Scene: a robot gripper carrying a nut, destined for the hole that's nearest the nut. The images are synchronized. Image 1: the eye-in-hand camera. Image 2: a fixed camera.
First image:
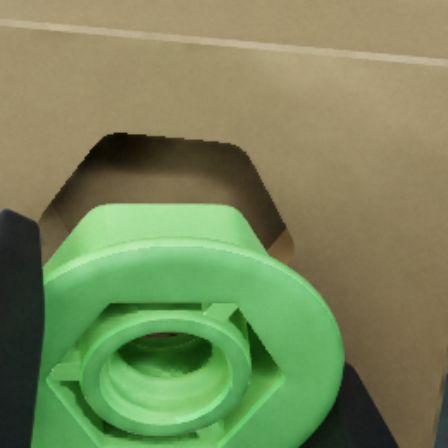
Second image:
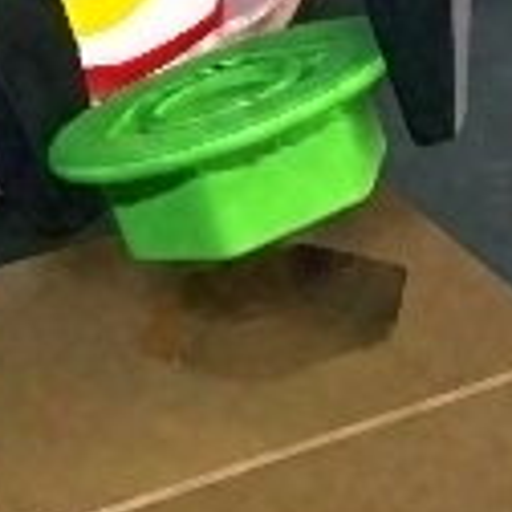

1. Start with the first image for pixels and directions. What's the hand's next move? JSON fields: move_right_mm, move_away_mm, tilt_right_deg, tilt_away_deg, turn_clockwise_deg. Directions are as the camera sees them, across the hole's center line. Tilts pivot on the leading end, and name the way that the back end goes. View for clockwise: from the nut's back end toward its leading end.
{"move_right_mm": 0.1, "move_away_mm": 1.7, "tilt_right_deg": -8, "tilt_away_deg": -8, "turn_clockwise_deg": 0}
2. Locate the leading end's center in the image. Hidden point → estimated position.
[158, 291]
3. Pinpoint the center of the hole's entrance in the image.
[165, 238]
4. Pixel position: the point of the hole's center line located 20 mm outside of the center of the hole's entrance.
[152, 352]
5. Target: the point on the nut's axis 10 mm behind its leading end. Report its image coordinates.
[164, 364]
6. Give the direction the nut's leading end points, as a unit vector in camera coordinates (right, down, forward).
[-0.05, -0.55, 0.83]
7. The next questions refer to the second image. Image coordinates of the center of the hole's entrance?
[275, 308]
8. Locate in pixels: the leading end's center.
[262, 202]
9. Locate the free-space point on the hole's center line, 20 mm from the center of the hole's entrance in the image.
[243, 123]
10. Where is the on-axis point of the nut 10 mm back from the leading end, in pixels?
[226, 107]
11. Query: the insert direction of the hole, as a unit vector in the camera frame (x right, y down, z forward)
[0.14, 0.92, 0.37]
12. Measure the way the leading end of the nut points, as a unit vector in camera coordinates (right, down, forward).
[0.32, 0.91, 0.28]
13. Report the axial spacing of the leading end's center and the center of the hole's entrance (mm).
12.2 mm
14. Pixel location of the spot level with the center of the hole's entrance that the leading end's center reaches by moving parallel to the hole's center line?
[281, 314]
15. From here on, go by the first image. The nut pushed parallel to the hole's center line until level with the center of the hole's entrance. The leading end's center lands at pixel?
[166, 225]
